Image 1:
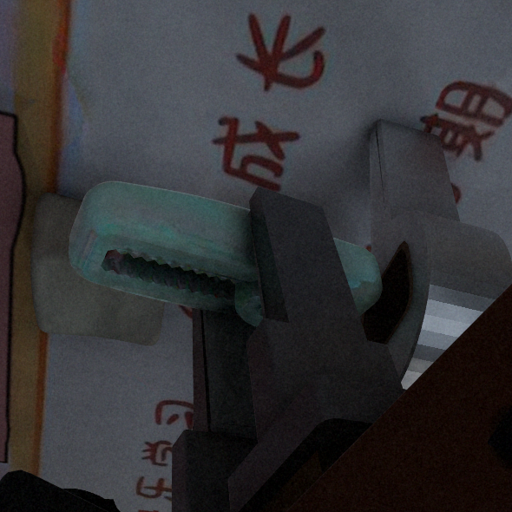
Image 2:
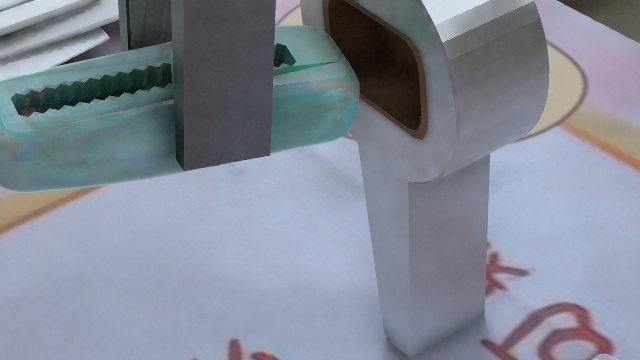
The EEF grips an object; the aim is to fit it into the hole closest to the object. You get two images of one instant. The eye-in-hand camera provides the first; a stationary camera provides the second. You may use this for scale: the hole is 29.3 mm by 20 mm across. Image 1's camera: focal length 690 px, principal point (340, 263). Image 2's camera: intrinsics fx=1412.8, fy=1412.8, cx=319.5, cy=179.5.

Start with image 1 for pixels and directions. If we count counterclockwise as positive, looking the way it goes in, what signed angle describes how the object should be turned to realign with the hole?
7°
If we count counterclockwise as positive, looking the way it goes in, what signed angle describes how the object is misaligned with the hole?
-7°
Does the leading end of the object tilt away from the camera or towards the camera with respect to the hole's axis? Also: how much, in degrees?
away, 13 degrees
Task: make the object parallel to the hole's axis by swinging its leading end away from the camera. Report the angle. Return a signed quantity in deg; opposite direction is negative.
-13
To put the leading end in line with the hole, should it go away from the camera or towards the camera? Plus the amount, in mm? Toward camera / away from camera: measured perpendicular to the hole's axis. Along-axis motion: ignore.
away, 0.3 mm
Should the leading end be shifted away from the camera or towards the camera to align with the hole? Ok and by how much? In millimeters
away, 0.3 mm
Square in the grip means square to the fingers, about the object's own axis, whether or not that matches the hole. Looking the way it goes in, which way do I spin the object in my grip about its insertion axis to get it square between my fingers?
Counterclockwise
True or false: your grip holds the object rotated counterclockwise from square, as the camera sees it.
False
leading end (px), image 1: (366, 294)
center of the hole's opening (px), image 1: (384, 307)
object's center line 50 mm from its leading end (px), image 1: (170, 247)
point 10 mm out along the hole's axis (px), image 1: (347, 299)
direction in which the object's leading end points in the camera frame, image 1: [0.86, 0.22, 0.46]
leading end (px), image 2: (345, 75)
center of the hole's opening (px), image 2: (373, 62)
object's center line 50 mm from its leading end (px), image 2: (90, 122)
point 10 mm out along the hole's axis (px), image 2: (330, 81)
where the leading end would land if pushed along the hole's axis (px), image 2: (368, 64)
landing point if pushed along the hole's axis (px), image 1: (386, 299)
